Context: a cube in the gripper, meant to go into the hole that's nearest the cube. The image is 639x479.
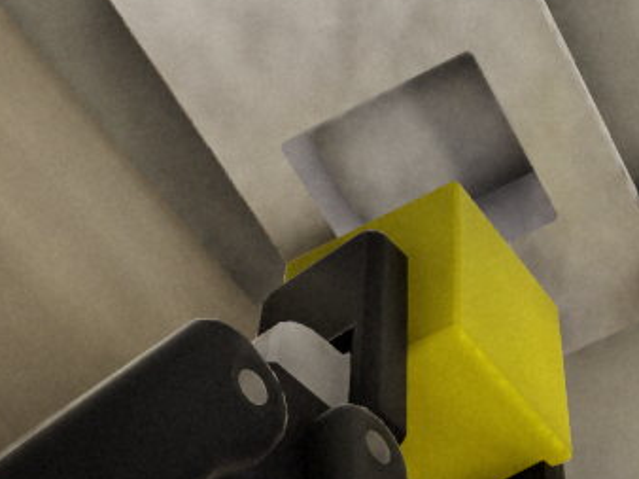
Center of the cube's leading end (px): [424, 284]
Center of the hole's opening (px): [422, 182]
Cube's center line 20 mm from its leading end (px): [422, 382]
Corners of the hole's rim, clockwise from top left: [277, 144], [470, 48], [559, 218], [379, 303]
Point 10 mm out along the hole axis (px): [426, 214]
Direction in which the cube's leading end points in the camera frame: [-0.01, -0.64, 0.77]
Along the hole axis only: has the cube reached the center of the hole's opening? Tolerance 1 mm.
No
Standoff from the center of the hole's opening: 7 mm
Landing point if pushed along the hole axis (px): [421, 259]
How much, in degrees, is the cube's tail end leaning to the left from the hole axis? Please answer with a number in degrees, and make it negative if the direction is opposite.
5
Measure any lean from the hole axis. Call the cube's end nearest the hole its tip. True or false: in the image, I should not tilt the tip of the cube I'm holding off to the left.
False
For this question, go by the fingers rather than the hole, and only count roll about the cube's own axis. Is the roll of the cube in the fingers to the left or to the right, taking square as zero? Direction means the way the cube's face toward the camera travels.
Right
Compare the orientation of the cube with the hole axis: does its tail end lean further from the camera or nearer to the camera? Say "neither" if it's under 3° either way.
Further
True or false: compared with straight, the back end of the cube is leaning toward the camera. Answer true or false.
false
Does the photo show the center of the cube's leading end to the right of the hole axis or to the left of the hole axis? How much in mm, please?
1 mm left
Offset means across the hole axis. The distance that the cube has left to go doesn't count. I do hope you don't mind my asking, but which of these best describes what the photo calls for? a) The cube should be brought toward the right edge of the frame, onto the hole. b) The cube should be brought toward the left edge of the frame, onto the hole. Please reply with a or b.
a
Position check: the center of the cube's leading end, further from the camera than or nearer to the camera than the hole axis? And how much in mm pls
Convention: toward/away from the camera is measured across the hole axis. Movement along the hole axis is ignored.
13 mm further
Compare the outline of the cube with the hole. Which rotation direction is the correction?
Clockwise
